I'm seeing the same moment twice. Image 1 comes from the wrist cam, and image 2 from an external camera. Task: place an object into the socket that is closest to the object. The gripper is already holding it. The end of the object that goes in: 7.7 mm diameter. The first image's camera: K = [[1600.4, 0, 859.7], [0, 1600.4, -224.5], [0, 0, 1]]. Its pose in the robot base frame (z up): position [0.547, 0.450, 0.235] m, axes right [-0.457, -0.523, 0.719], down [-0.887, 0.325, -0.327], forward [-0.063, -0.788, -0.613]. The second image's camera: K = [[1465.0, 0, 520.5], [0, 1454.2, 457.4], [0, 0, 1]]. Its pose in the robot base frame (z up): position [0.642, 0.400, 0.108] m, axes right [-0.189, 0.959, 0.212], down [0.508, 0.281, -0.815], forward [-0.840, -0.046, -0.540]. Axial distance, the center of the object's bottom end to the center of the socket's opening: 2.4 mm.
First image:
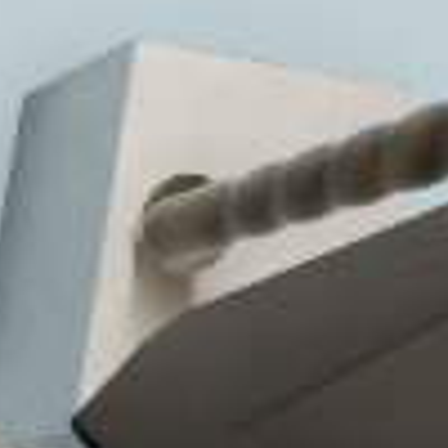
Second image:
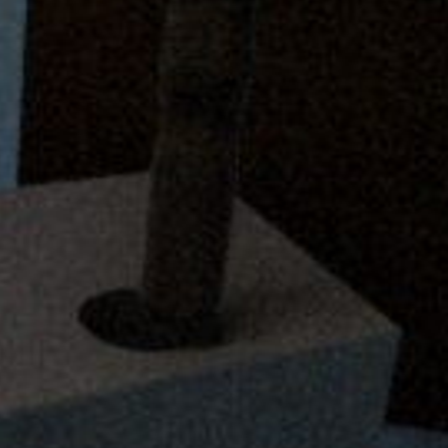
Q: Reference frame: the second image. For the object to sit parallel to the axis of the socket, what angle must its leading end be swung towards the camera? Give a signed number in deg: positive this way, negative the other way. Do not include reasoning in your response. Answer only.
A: 0
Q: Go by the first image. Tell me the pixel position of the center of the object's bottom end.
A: (170, 232)
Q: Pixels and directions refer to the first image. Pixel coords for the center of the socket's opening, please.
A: (188, 223)
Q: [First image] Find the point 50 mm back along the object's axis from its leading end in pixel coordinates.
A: (389, 159)
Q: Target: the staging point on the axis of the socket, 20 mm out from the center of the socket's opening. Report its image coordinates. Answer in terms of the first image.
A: (268, 196)
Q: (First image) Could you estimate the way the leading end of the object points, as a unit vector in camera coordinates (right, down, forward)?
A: [-0.71, 0.33, 0.62]
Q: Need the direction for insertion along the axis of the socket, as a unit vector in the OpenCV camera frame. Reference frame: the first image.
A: [-0.72, 0.33, 0.61]
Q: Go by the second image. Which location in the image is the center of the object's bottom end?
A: (179, 310)
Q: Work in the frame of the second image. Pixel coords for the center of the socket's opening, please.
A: (144, 319)
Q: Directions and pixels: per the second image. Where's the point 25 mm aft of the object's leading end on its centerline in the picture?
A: (207, 59)
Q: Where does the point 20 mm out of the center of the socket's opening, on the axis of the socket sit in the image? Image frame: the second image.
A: (161, 125)
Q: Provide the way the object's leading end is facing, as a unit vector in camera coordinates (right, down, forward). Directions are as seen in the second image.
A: [-0.22, 0.81, 0.54]
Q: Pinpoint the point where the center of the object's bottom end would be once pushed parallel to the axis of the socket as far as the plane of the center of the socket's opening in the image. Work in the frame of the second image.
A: (177, 332)
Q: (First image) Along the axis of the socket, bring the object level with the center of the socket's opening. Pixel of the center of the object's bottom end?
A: (161, 235)
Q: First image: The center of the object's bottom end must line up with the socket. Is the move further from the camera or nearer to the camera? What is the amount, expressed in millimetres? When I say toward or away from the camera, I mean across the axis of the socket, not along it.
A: further, 3.6 mm
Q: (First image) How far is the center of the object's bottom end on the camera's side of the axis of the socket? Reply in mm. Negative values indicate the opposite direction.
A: +3.6
